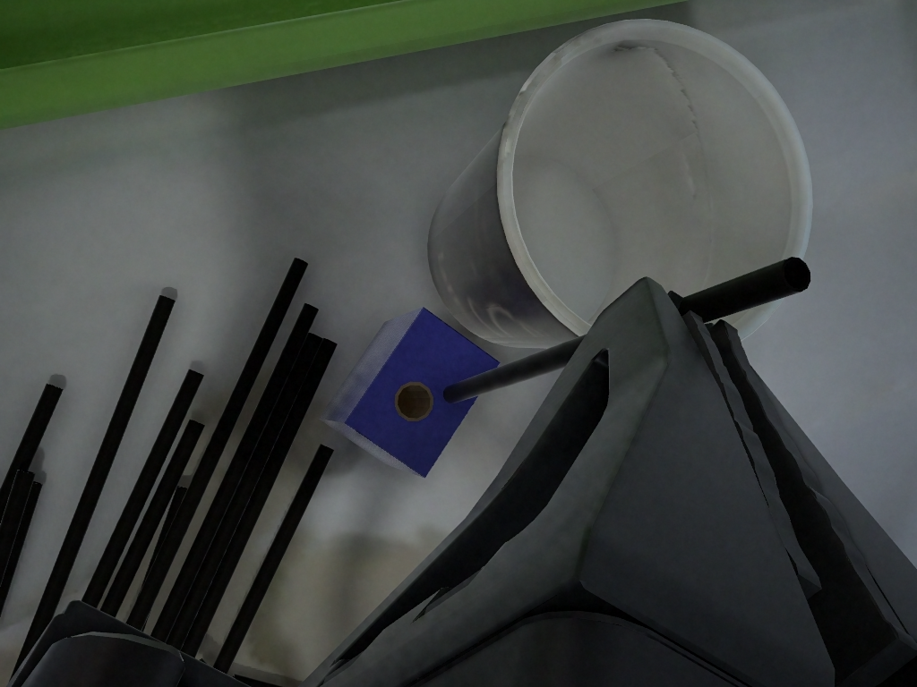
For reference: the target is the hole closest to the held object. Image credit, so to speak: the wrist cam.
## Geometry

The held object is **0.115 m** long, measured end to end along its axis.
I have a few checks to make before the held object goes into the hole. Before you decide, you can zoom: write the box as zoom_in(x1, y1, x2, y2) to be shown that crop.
zoom_in(390, 340, 540, 490)
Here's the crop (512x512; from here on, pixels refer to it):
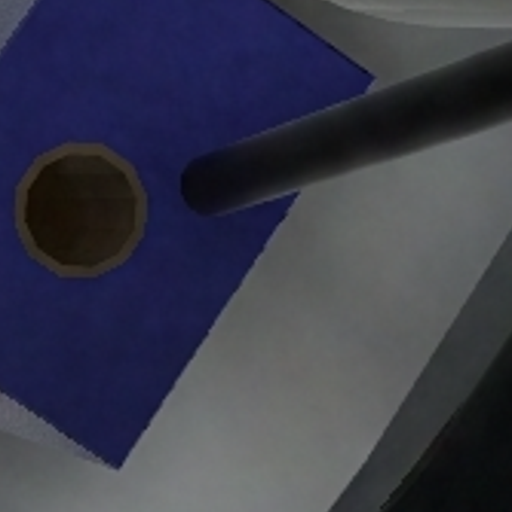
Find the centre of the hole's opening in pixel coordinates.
(81,210)
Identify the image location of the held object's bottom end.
(209,185)
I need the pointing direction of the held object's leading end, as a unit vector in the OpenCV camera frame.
[-0.36, 0.17, 0.92]
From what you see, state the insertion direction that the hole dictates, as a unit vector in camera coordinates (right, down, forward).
[-0.27, 0.05, 0.96]
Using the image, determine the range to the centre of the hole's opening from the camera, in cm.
21.6 cm
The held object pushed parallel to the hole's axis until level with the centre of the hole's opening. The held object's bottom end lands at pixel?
(200,185)
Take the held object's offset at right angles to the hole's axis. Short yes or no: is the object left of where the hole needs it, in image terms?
No
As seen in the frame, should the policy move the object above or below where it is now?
Below
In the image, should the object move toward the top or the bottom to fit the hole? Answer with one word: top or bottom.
bottom
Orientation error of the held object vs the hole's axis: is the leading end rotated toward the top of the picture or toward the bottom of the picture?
down
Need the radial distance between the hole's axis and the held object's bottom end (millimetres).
8.4 mm
